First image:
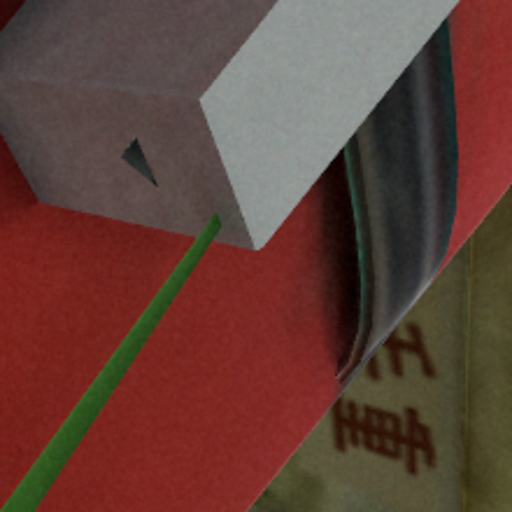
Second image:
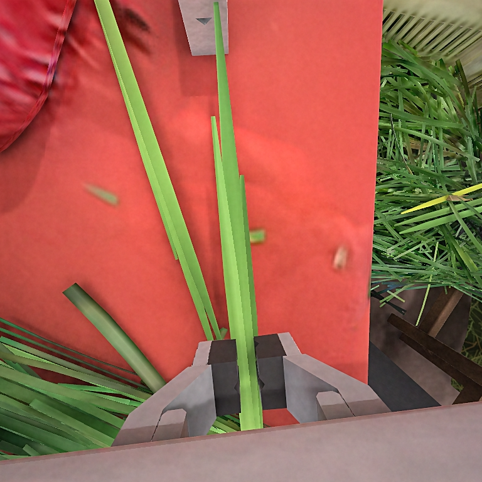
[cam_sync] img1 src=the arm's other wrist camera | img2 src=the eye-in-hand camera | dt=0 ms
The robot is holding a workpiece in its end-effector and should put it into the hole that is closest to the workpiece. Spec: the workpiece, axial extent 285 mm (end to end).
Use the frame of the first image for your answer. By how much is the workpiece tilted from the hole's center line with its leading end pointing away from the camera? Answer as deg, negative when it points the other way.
+3

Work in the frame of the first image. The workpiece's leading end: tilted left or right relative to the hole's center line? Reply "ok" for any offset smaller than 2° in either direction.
Left

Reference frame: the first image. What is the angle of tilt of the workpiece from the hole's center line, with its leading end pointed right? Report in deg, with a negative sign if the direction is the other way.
-3

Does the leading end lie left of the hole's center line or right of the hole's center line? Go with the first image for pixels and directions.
Right

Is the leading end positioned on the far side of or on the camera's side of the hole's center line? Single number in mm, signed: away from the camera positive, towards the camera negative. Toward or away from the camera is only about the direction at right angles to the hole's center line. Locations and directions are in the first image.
-1.4
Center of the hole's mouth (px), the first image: [133, 159]
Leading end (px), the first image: [217, 218]
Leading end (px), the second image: [215, 2]
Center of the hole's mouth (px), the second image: [204, 21]
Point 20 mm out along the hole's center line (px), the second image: [209, 75]
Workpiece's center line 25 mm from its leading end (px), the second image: [221, 71]
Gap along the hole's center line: 0.5 mm
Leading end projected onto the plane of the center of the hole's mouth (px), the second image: [215, 1]
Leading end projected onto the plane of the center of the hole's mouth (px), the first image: [220, 214]

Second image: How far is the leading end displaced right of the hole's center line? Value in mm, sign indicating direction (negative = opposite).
+5.1

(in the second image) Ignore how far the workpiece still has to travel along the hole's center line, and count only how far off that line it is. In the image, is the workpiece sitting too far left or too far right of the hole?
Right
